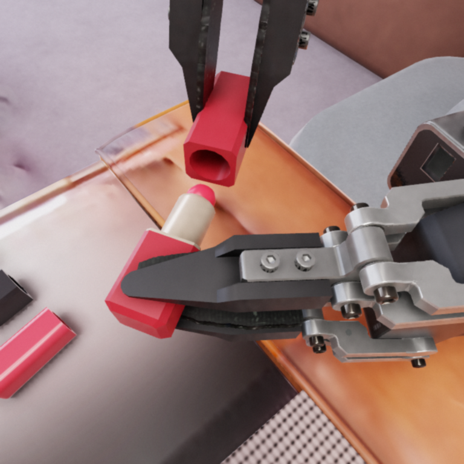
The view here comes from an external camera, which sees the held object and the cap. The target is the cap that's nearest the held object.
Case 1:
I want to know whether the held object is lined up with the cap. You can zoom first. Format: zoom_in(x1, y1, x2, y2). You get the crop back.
zoom_in(120, 100, 290, 270)
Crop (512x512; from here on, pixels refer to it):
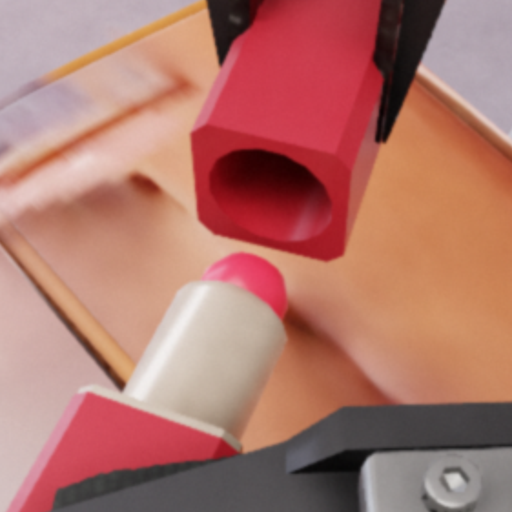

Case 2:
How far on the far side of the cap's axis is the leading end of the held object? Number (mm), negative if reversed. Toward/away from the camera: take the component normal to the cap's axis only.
9

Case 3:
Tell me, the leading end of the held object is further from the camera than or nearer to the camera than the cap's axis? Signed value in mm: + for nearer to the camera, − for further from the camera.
-9

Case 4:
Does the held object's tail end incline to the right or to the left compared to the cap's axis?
Left

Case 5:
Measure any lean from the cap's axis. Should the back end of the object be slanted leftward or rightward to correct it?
It should be slanted rightward.
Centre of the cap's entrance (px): [270, 197]
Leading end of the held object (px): [258, 266]
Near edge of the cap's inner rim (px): [286, 155]
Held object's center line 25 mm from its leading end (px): [182, 417]
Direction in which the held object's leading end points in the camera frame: [0.34, -0.80, 0.49]
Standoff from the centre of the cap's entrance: 4 mm
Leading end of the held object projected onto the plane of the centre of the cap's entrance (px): [267, 243]
